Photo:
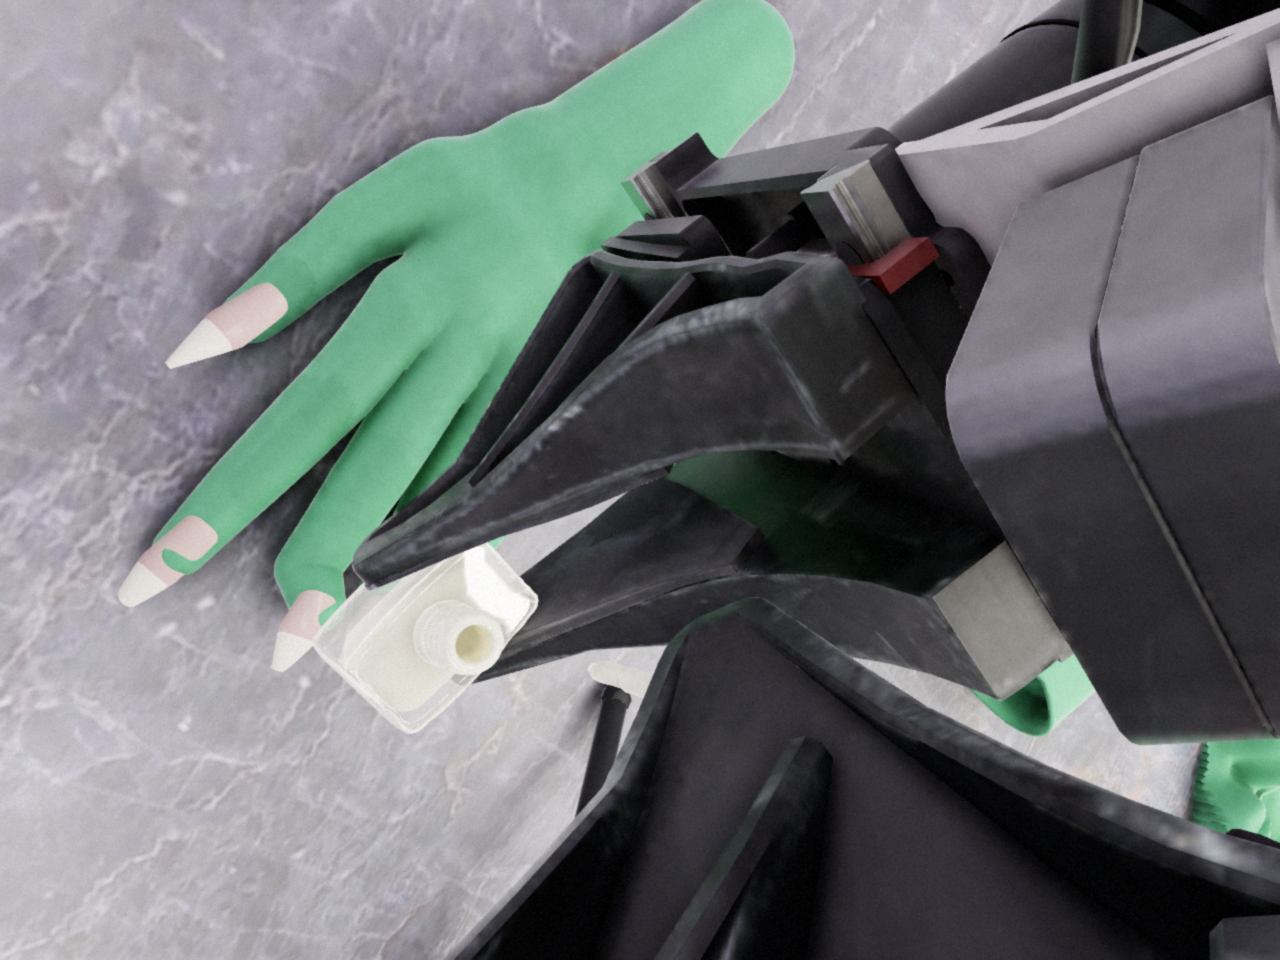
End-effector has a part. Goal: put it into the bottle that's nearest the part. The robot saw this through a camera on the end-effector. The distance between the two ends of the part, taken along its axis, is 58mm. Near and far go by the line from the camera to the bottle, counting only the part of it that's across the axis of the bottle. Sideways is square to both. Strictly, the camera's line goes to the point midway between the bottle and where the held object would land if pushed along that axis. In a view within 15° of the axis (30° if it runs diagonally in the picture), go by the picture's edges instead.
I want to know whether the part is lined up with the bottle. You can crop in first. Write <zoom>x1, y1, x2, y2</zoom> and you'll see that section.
<zoom>330, 520, 660, 850</zoom>
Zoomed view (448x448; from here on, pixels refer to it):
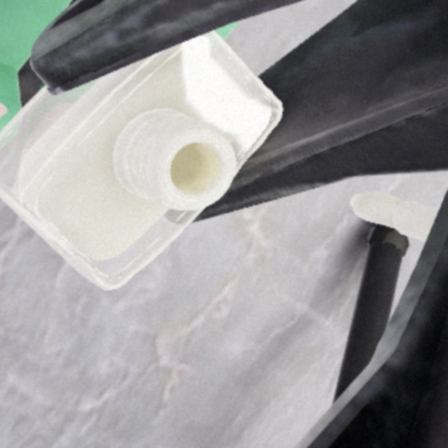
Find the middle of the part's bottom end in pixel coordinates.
(359, 201)
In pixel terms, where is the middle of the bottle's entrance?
(196, 168)
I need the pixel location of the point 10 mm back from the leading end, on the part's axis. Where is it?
(405, 216)
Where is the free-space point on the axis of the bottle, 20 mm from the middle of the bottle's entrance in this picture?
(263, 190)
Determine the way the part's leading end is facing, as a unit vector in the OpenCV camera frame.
[-0.53, -0.02, 0.85]
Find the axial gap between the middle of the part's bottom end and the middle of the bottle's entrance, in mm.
26.8 mm
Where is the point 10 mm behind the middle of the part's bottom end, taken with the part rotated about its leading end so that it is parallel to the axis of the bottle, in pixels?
(403, 214)
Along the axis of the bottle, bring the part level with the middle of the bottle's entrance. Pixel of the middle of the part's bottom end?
(260, 171)
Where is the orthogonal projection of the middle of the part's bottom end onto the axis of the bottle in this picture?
(289, 199)
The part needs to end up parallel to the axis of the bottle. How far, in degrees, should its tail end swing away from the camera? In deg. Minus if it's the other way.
-1
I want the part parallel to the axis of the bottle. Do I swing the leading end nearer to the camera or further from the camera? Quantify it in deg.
further, 1°
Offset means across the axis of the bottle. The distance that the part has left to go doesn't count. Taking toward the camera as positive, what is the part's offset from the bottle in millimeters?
-8.7 mm
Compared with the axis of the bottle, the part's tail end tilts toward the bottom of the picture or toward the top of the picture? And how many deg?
down, 1°
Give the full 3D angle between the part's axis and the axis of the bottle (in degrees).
2°
